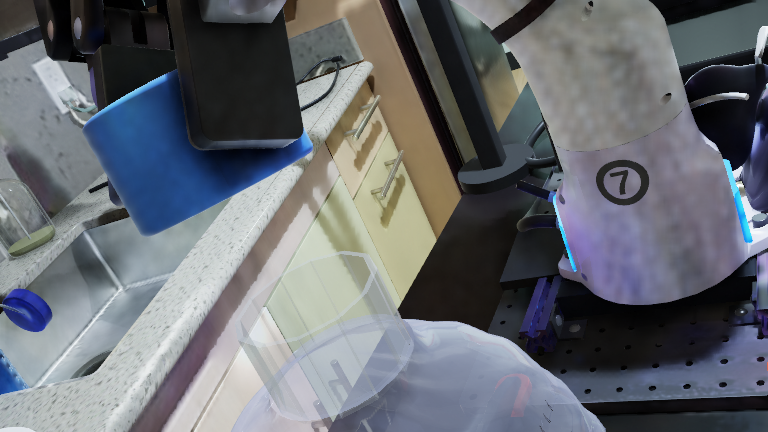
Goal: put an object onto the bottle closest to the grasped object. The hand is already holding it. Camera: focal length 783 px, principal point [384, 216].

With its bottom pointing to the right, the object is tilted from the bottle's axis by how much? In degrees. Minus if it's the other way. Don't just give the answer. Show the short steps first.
Bottom at [231, 194]
20 mm back along its center line: [186, 112]
If it were straight, that would be at [187, 113]
The difference has a component of 0.6 px to the left
At about 4.76 px/mm, that's 0.6 / 4.76 = 0.1 mm
Its back end leans asin(0.1 / 20) = 0° that way
Final answer: 0
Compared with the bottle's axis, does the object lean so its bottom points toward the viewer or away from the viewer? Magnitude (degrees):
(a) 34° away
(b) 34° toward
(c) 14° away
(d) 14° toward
d
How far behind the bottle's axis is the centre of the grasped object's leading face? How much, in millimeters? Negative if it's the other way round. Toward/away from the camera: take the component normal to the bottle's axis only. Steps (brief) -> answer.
Bottom at [231, 194], bottle at [304, 296]
Gap along the axis ≈ 28.8 mm
Pushed straight on, it lands at [288, 298]
Its miss has a component of 5.9 px away from the viewer
Scale that way ≈ 1.85 px/mm
Offset = 5.9 / 1.85 = 3.2 mm
Final answer: 3.2
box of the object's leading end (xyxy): [144, 150, 315, 240]
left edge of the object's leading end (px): [144, 240]
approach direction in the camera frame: [0.39, 0.84, 0.39]
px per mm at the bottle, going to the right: 4.4
